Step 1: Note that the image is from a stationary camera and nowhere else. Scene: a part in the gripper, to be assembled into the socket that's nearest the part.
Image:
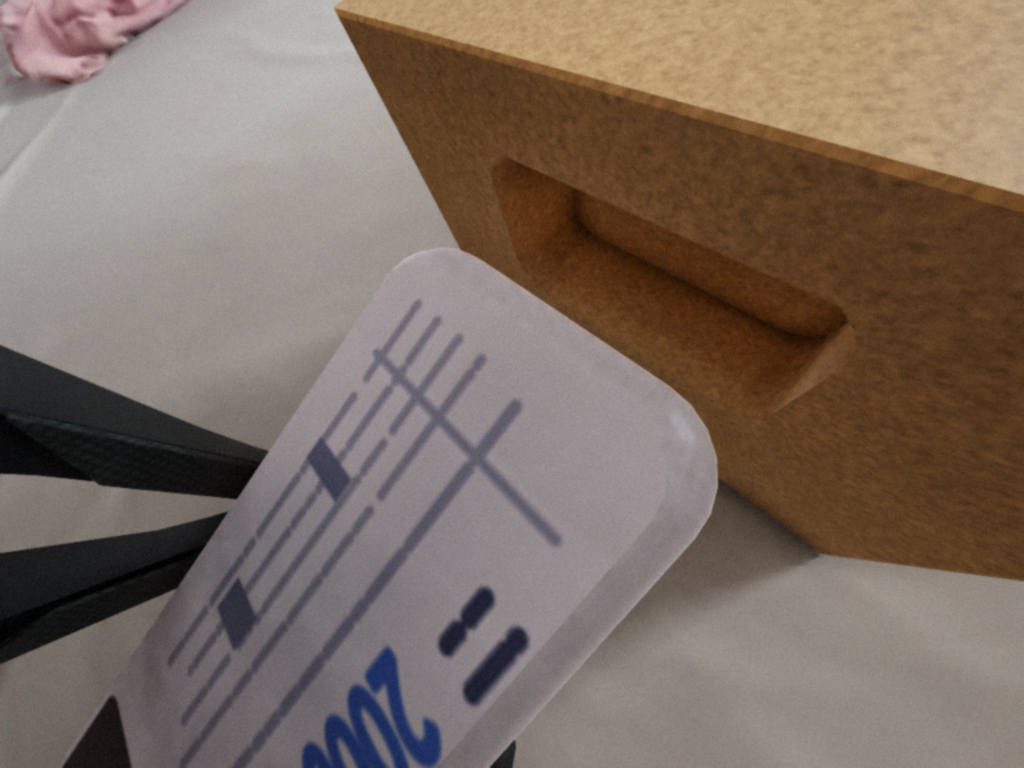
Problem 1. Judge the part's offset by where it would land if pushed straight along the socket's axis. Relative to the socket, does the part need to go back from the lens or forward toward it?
Back from the lens, 3 mm.
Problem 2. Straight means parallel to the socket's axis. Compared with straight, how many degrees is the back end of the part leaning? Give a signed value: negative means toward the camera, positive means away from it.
+14°
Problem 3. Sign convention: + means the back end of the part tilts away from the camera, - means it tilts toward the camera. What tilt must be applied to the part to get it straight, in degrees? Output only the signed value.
-14
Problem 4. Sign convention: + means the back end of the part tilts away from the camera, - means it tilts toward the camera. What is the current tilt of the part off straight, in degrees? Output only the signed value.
+14
